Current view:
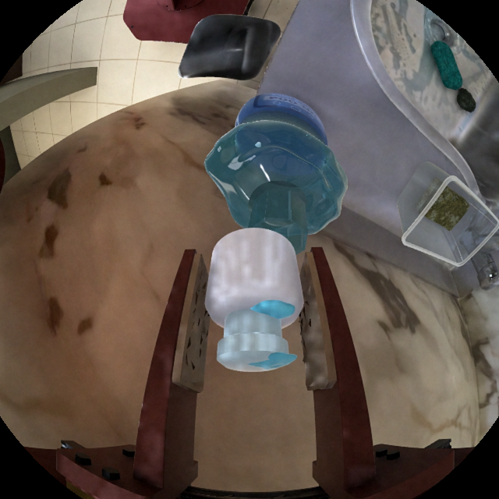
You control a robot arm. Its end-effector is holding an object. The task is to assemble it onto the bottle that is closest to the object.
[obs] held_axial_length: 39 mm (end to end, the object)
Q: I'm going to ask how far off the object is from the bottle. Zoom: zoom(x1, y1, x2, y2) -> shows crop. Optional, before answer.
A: zoom(150, 150, 400, 400)
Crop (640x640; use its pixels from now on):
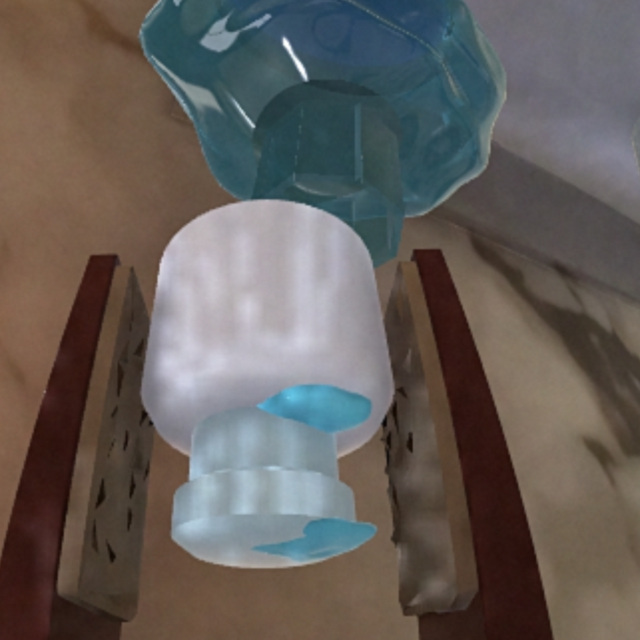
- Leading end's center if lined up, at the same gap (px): (322, 292)
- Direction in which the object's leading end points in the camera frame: [0.00, -0.70, 0.72]
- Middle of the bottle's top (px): (326, 232)
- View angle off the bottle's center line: 46.2 degrees
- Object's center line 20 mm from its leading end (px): (267, 405)
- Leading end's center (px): (266, 284)
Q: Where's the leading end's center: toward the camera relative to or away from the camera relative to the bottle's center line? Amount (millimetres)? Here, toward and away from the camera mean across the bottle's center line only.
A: 0.4 mm toward
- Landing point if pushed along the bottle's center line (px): (275, 225)
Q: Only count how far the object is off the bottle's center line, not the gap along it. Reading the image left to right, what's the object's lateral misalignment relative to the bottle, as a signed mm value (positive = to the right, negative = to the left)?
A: -8.2 mm
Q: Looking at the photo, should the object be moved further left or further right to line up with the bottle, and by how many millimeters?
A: Further right, 8.2 mm
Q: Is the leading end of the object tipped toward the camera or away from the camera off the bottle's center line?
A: Away
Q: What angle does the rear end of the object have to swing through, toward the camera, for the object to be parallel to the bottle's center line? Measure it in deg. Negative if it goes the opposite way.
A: -5.1
